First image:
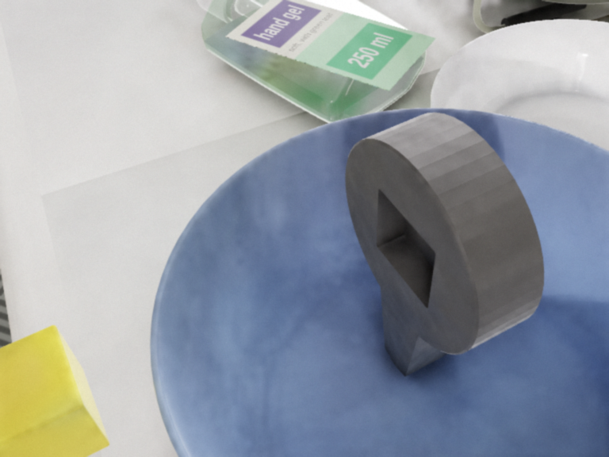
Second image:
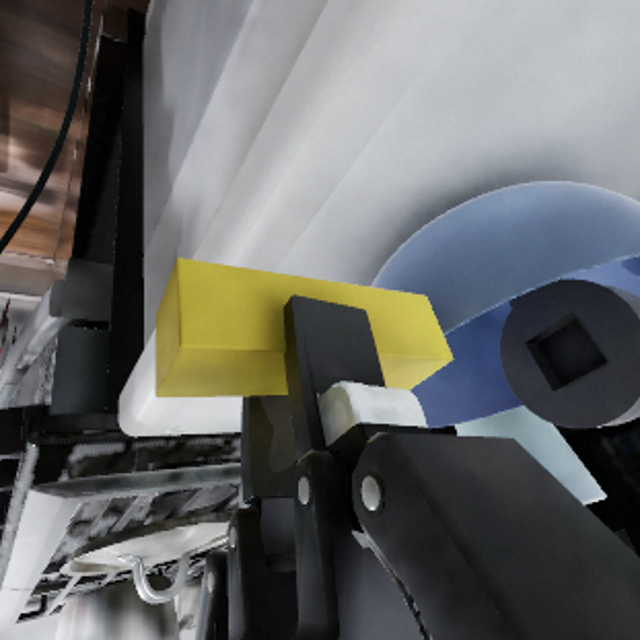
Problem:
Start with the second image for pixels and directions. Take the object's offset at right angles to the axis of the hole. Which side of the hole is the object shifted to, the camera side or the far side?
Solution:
The camera side, 3.7 mm.
